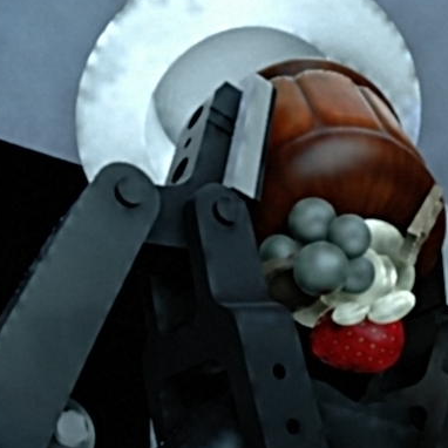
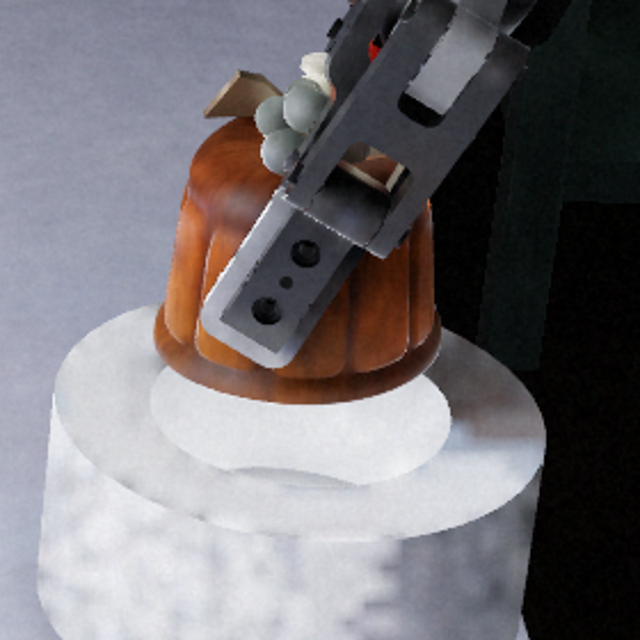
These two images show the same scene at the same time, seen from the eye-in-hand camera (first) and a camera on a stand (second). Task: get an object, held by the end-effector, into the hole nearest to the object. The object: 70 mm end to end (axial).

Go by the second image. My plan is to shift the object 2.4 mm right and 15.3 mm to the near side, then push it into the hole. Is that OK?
Not yet. Swing the object's back end 3.7 degrees right, pivoting on its leading end. Then make that move, and slide it straight in.
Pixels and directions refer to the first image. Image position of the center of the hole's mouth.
[252, 134]
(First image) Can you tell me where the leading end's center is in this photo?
[302, 162]
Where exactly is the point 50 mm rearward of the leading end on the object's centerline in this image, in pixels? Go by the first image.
[352, 254]
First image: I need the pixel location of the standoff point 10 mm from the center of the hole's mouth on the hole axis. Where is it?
[255, 148]
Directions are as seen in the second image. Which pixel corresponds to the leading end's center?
[297, 341]
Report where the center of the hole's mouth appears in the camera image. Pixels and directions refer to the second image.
[300, 408]
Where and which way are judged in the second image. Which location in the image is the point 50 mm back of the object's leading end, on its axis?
[307, 135]
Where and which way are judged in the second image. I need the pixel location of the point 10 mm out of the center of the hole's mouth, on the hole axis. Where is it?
[305, 369]
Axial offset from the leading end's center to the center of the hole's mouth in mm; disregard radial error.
7.9 mm
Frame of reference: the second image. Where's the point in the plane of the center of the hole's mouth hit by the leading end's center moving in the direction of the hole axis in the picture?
[293, 373]
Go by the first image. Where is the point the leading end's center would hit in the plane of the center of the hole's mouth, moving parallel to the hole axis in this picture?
[298, 150]
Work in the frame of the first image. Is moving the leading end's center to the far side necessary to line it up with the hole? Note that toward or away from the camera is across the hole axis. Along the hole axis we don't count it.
no
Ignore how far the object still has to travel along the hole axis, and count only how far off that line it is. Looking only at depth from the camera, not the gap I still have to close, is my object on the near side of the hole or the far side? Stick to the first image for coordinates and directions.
It's on the far side.
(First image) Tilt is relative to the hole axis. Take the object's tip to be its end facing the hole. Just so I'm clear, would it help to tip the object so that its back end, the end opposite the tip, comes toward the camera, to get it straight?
No
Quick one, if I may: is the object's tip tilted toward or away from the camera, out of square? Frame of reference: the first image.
Away
